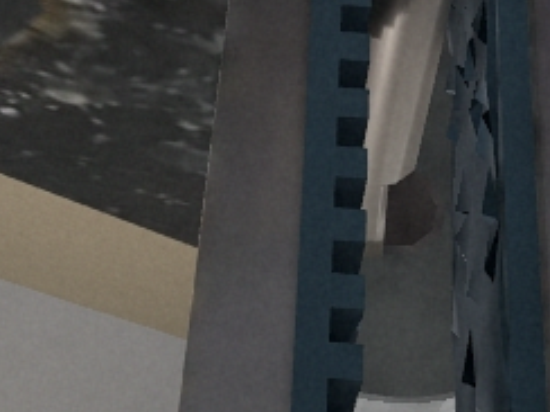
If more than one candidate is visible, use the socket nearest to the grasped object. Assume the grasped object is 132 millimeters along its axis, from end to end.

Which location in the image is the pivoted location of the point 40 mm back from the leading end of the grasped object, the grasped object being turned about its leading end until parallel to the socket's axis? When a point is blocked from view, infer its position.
(398, 84)
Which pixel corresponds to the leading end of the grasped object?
(357, 250)
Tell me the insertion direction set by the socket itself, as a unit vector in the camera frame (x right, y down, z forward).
[-0.02, 0.58, 0.81]
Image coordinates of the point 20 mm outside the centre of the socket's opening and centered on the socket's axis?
(413, 133)
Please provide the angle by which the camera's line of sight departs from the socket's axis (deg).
23.7 degrees
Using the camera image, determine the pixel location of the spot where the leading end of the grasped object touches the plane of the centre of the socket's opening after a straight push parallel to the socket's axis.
(354, 261)
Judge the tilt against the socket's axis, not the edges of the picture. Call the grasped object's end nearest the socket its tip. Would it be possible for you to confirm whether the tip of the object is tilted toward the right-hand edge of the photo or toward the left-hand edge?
It is tilted toward the right-hand edge.
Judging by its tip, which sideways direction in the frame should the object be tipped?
Left
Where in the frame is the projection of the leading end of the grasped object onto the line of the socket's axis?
(395, 195)
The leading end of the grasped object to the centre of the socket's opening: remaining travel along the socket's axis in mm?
3.5 mm
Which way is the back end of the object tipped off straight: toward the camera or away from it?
The back end is tipped away from the camera.
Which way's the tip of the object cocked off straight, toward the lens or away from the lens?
Toward
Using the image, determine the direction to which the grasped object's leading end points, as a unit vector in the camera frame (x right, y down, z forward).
[-0.01, 0.64, 0.76]
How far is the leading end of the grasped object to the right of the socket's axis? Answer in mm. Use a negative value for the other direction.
-2.6
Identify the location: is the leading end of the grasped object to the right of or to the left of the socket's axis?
left
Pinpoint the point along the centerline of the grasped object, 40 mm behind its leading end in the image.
(390, 53)
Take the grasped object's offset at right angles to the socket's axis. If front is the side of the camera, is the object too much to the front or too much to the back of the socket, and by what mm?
Too much to the front, 7.8 mm.
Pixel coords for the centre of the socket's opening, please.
(392, 207)
